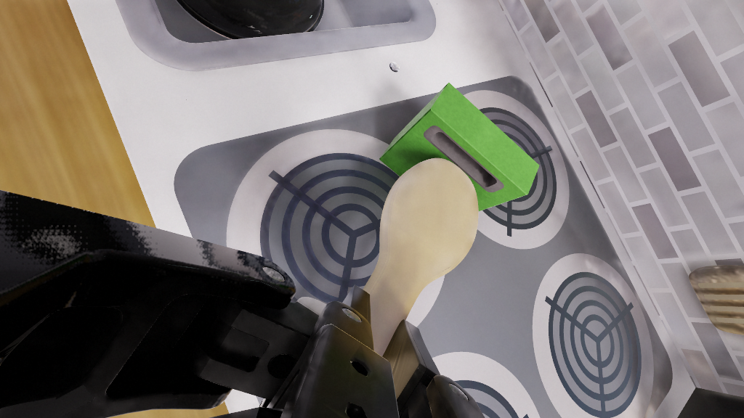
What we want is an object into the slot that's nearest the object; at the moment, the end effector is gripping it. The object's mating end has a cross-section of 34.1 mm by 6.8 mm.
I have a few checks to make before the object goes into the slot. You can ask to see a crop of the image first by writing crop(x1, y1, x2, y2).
crop(240, 40, 530, 330)
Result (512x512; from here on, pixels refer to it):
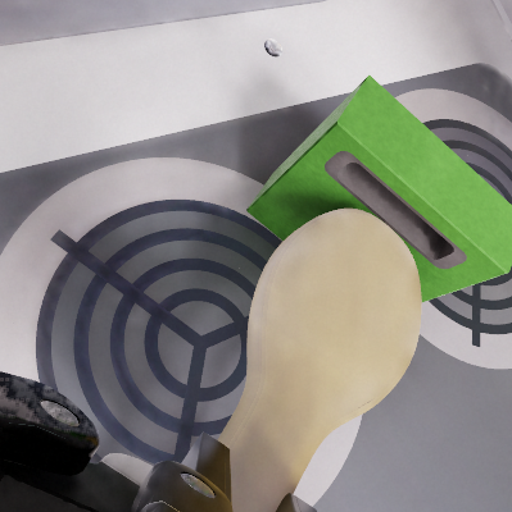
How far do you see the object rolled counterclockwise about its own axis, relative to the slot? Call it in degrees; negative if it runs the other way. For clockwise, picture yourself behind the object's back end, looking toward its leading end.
-0.5
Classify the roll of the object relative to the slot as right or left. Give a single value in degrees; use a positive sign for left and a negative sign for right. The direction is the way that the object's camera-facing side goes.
-0.5
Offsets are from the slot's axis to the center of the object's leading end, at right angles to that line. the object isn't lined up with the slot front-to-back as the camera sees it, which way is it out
back, away from the camera
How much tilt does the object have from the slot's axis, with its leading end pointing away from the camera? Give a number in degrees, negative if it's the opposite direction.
-1.4
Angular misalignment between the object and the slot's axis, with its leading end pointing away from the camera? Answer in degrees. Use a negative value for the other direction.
-1.4
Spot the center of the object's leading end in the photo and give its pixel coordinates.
[384, 227]
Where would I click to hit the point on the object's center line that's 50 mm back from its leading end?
[299, 380]
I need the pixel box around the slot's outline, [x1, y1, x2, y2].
[333, 159, 458, 261]
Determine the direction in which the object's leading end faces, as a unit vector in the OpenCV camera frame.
[0.51, -0.77, 0.40]
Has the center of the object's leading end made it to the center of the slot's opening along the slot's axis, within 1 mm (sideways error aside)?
yes
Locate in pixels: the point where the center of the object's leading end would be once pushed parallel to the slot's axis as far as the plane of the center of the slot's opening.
[385, 226]
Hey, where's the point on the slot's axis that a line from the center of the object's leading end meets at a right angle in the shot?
[394, 214]
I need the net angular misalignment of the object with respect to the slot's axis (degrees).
1.4°
